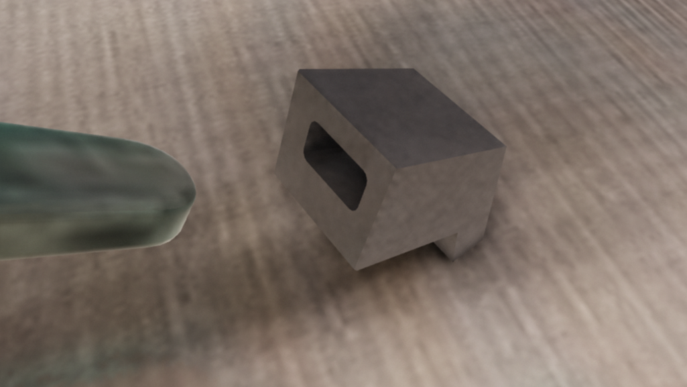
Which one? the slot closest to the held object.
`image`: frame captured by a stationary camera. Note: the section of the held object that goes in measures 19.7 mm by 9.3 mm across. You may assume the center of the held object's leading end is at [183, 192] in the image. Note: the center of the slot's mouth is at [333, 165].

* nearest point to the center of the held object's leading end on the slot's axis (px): [183, 191]
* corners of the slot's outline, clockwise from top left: [312, 117], [369, 176], [354, 215], [301, 155]

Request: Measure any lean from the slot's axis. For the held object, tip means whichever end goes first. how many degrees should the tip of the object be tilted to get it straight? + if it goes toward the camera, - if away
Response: +11.2°

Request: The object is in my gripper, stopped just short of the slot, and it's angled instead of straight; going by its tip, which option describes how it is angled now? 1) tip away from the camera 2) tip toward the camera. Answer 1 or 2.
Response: 1
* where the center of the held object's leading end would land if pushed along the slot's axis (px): [333, 165]
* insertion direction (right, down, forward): [0.68, -0.23, 0.70]

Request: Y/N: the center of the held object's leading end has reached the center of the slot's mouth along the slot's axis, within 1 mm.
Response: no
